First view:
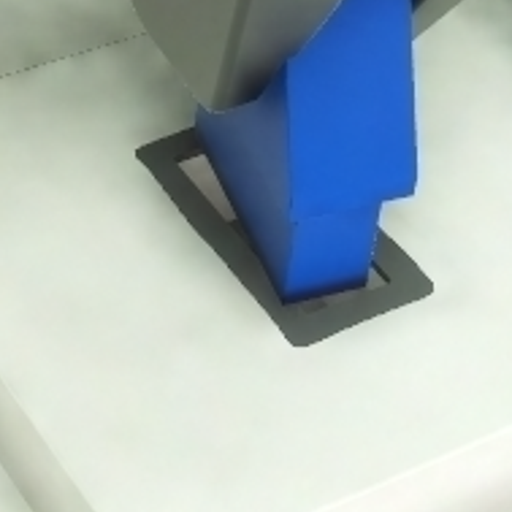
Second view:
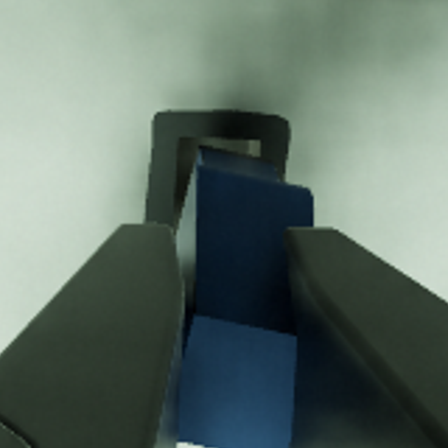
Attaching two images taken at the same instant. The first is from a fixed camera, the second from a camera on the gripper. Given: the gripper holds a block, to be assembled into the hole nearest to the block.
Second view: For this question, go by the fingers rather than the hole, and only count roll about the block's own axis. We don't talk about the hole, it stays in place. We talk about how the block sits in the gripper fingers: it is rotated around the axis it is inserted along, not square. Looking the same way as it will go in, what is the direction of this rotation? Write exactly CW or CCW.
CW
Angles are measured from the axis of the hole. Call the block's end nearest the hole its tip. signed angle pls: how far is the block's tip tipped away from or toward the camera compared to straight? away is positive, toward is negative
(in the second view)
-4°
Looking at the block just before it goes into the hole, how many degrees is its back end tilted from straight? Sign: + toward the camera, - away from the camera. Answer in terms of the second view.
-4°
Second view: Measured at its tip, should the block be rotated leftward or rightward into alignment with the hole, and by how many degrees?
Leftward, 2°
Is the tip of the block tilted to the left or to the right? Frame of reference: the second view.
The tip is tilted to the right.
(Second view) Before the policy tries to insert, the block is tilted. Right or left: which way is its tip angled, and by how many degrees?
Right, 2 degrees
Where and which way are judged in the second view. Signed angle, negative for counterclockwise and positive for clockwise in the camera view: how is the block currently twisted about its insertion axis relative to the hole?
9°
